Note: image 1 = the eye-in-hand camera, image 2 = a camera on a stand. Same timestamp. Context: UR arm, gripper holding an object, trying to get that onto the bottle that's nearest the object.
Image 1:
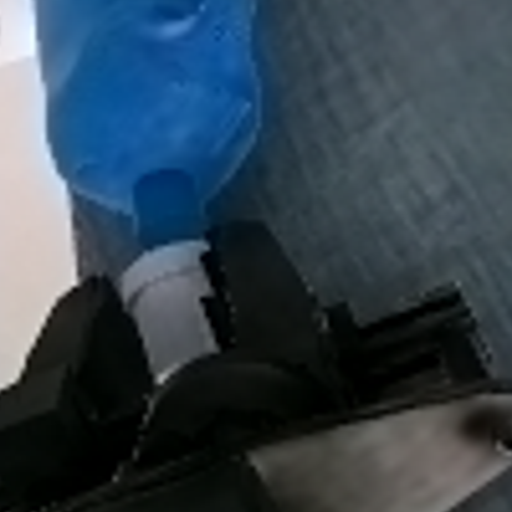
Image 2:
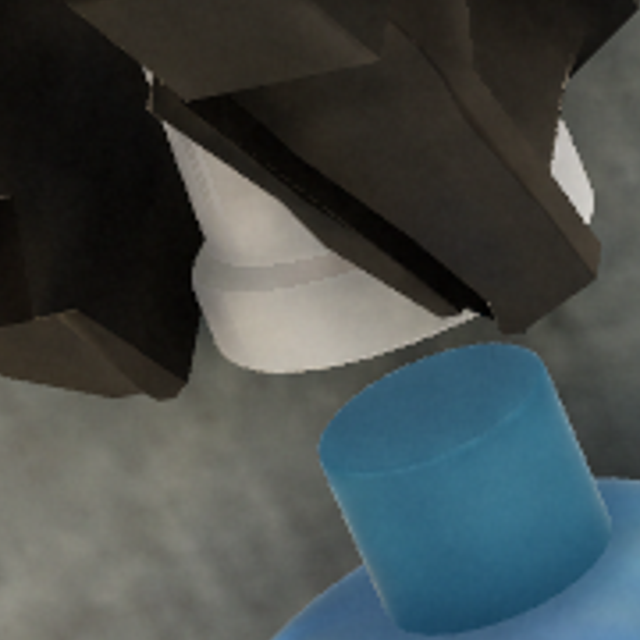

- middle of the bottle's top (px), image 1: [172, 235]
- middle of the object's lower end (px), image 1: [180, 272]
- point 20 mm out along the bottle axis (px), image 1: [187, 316]
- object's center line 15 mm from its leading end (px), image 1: [195, 336]
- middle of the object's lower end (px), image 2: [408, 276]
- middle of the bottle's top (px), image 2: [428, 405]
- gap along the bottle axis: 0.0080 m
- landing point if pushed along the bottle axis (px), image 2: [454, 383]
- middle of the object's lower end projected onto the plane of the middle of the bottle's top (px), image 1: [174, 241]
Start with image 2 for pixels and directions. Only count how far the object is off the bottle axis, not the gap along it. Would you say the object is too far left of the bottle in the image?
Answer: No
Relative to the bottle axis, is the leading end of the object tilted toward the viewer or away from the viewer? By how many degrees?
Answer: toward, 4.2 degrees
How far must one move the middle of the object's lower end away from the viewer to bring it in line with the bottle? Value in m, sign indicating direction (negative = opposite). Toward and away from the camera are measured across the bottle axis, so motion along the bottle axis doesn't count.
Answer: -0.0017
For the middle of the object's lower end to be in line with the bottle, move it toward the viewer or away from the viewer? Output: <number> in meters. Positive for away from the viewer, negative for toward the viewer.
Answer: -0.0017
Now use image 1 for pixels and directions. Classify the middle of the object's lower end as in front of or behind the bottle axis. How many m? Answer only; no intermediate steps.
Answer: behind, 0.0026 m
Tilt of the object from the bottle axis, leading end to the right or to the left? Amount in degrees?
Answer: left, 2.9 degrees
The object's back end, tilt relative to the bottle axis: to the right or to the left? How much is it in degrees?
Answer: right, 2.9 degrees
